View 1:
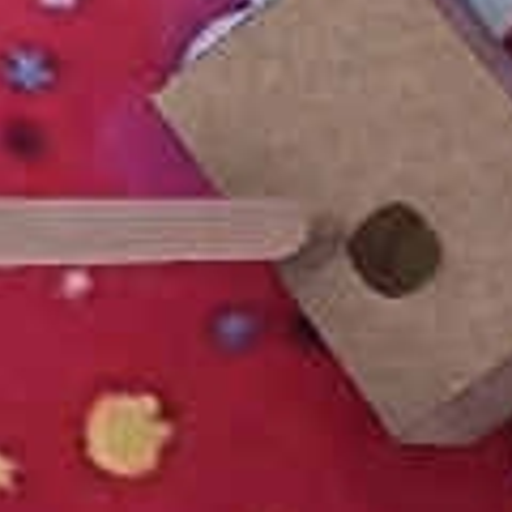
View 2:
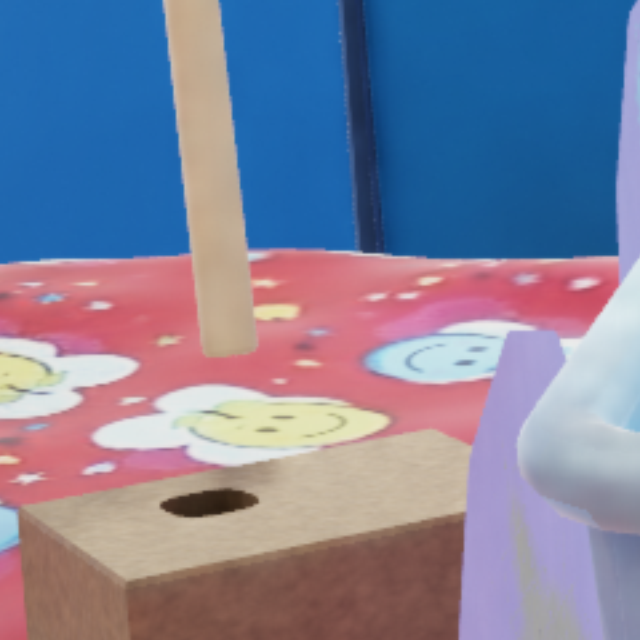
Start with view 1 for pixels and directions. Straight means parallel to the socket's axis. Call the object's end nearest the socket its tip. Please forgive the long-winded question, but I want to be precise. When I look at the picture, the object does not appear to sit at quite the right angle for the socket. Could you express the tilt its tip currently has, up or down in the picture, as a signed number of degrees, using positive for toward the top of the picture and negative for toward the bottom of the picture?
+8°
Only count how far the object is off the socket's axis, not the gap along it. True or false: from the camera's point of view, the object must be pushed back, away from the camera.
False
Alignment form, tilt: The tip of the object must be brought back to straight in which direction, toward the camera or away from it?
The tip must be brought back 10° away from the camera.
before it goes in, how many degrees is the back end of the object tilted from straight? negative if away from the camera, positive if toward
-10°
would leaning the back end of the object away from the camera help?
no
